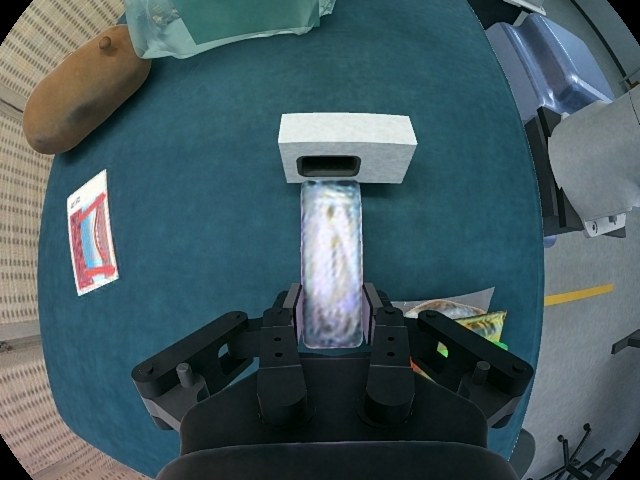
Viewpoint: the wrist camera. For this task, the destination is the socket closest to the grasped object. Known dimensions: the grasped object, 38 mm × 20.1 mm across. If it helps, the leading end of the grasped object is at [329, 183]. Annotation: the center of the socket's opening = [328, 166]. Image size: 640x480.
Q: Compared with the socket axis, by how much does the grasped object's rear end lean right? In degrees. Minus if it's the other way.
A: 0
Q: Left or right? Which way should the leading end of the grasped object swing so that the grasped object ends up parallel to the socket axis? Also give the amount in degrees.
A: 0°
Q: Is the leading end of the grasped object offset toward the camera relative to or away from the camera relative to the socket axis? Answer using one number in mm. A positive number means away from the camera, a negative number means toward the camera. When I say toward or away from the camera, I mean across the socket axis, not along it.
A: 0
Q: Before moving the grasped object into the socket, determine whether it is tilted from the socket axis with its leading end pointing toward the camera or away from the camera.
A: Toward
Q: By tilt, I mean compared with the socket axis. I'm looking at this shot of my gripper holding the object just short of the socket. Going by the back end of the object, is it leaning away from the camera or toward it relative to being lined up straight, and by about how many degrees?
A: Away from the camera, 10°
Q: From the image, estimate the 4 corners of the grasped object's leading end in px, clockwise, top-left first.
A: [302, 178], [357, 177], [355, 187], [305, 189]
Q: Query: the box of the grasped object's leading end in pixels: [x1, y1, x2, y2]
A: [302, 177, 357, 189]
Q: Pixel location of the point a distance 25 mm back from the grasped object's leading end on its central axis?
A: [330, 218]
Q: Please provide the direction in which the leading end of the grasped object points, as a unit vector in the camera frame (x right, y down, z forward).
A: [-0.01, -0.98, 0.22]
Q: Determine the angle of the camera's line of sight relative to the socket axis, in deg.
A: 51°
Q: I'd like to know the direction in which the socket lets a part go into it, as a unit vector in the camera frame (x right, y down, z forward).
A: [0.00, -0.92, 0.39]
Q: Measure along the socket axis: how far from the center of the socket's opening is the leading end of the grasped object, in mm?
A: 15 mm
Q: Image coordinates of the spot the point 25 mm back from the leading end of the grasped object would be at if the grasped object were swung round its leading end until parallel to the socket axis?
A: [330, 216]
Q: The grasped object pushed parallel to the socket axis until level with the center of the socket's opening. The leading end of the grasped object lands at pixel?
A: [329, 166]
